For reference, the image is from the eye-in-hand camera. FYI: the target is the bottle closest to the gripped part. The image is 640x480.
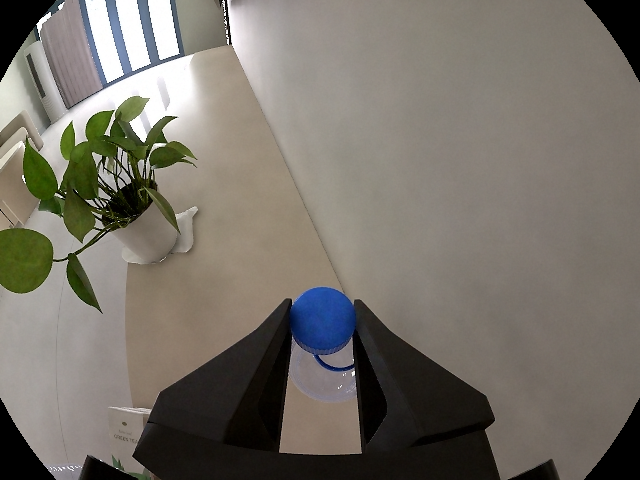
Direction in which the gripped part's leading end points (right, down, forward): [-0.01, 0.58, 0.82]
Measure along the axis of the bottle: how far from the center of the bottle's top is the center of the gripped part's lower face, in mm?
Unclear when looking along the axis: roughly 0 to 9 mm. A look from the side would help.
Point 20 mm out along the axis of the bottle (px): (347, 329)
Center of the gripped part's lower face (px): (322, 324)
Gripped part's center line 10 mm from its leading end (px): (322, 318)
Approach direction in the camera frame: [-0.02, 0.58, 0.81]
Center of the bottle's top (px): (342, 339)
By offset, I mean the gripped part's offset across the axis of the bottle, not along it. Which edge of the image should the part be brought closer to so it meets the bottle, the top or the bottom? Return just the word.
bottom
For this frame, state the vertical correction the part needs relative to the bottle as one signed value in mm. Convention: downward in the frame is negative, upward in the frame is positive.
-6 mm
